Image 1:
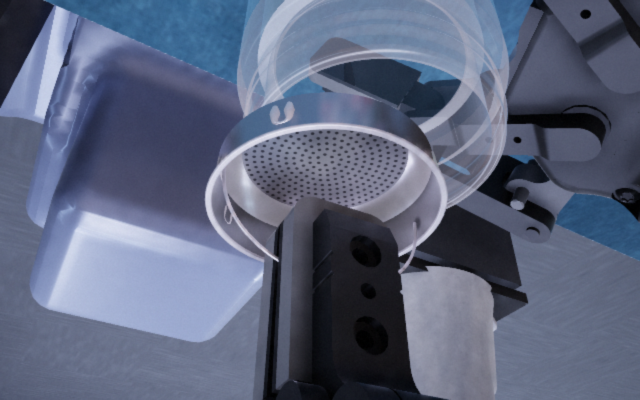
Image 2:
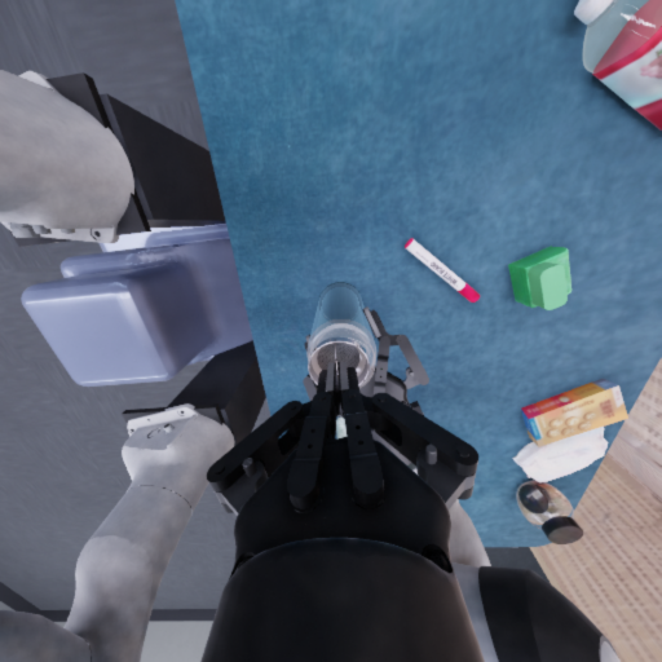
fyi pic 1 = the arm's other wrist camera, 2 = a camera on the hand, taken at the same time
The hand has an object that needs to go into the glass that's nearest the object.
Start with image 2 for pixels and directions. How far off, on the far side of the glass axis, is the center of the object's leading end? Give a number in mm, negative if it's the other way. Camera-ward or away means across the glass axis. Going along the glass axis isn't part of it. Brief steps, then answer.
Image 2: leading end at (338, 358), glass at (341, 366)
Image 1: leading end at (325, 159), glass at (374, 153)
Let g be the gap along the axis, d the offset away from image 2's camera, and s the offset to the right in image 2
s ≈ -3.0 mm
In image 2 it looks -7.0 mm out along the axis: 0.54 g + 0.84 d + 0.01 s = -7.0
In image 1 it looks -11.2 mm across the axis (right is positive): 0.78 d + 0.63 s = -11.2
Solving: g = 5.7 mm, d = -11.9 mm
=> -11.9
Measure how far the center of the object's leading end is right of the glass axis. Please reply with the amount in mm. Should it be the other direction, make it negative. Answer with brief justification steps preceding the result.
Leading end at (338, 358), glass at (341, 366)
Gap along the axis ≈ 5.6 mm
Pushed straight in, it lands at (338, 355)
Its miss has a component of 3.2 px left
Scale that way ≈ 1.1 px/mm
Offset = 3.2 / 1.1 = 2.9 mm
=> -2.9
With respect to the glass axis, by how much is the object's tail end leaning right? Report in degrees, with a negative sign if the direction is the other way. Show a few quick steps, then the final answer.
Leading end at (338, 358)
10 mm back along its center line: (338, 365)
If it were straight, that would be at (338, 364)
The difference has a component of 0.2 px right
At about 1.19 px/mm, that's 0.2 / 1.19 = 0.2 mm
Its tail end leans asin(0.2 / 10) = 1° that way, so its leading end points left
=> 1
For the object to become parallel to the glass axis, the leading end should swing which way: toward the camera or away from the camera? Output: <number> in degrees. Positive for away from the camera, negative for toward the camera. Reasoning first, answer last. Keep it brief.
Leading end at (338, 358)
10 mm back along its center line: (338, 365)
If it were straight, that would be at (338, 364)
The difference has a component of 0.2 px away from the camera
At about 1.01 px/mm, that's 0.2 / 1.01 = 0.2 mm
Its tail end leans asin(0.2 / 10) = 1° that way, so its leading end points toward the camera
=> 1
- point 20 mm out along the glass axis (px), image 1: (377, 221)
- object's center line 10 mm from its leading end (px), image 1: (325, 193)
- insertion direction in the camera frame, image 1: [0.02, -0.79, 0.62]
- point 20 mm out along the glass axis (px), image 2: (342, 379)
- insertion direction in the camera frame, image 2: [0.03, -0.41, 0.91]
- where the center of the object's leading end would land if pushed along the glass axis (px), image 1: (325, 141)
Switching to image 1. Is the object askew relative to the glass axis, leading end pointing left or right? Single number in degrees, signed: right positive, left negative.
-2
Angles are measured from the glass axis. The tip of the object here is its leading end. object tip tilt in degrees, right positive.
-2
